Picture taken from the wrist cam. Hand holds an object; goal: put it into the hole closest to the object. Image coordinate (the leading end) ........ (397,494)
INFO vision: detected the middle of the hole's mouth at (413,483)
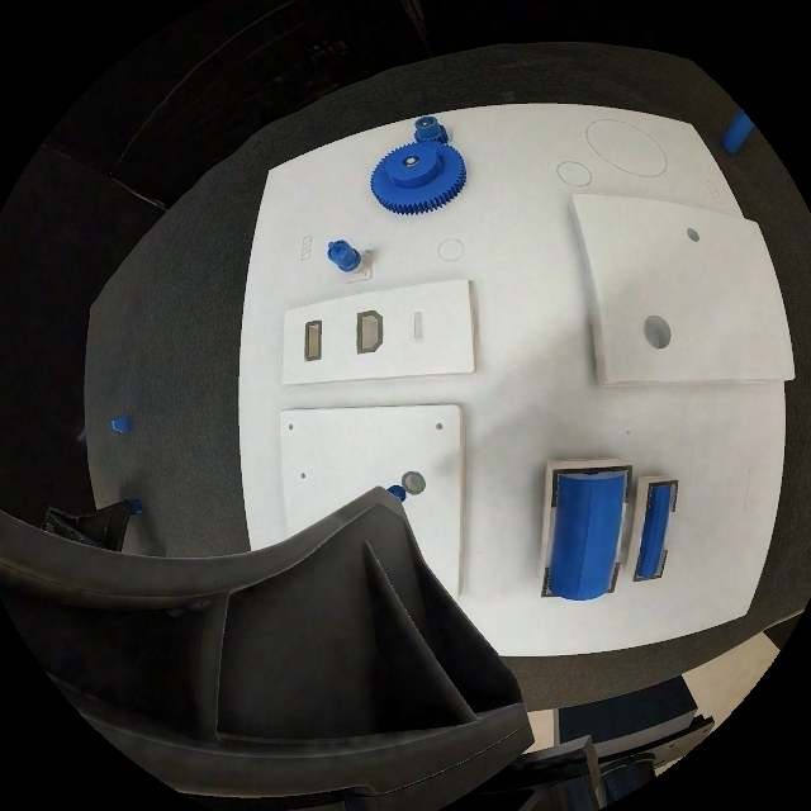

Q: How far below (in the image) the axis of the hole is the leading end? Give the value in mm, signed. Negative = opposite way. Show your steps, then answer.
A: Leading end at (397,494), hole at (413,483)
Gap along the axis ≈ 28.8 mm
Pushed straight in, it lands at (416,480)
Its miss has a component of 3.4 px toward the top of the picture
Scale that way ≈ 1.9 px/mm
Offset = 3.4 / 1.9 = 1.8 mm
Final answer: -1.8
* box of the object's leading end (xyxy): [388, 484, 406, 503]
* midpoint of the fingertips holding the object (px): (370,502)
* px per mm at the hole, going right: 1.9
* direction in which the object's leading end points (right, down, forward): [0.32, 0.02, 0.95]
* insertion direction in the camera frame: [0.31, 0.02, 0.95]
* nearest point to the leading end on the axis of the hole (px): (393,497)
